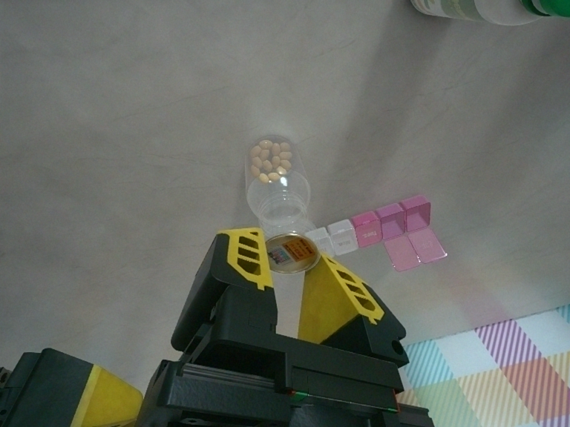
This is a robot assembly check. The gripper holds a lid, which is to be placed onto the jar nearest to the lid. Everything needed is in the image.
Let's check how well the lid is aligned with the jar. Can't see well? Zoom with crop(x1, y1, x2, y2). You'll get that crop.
crop(220, 170, 320, 270)
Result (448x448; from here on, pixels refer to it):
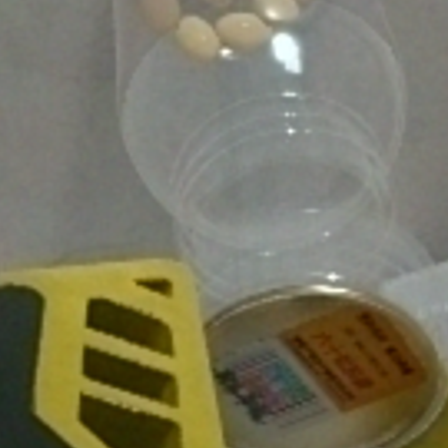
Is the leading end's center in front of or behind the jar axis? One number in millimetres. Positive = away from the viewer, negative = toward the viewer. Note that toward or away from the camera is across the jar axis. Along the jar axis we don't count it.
-2
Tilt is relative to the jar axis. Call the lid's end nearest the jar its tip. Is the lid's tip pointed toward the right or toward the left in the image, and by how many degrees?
Toward the right, 6°
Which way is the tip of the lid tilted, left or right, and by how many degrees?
Right, 6 degrees
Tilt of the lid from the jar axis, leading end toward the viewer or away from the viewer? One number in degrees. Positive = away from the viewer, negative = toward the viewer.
1
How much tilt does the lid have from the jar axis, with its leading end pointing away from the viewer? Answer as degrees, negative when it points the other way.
1
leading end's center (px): [304, 304]
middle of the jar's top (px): [290, 239]
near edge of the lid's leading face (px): [284, 201]
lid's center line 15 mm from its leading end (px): [309, 384]
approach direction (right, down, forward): [-0.13, -0.64, 0.76]
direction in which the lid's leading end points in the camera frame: [-0.03, -0.64, 0.77]
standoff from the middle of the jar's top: 16 mm
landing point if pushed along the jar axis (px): [290, 231]
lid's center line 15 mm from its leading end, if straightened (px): [321, 384]
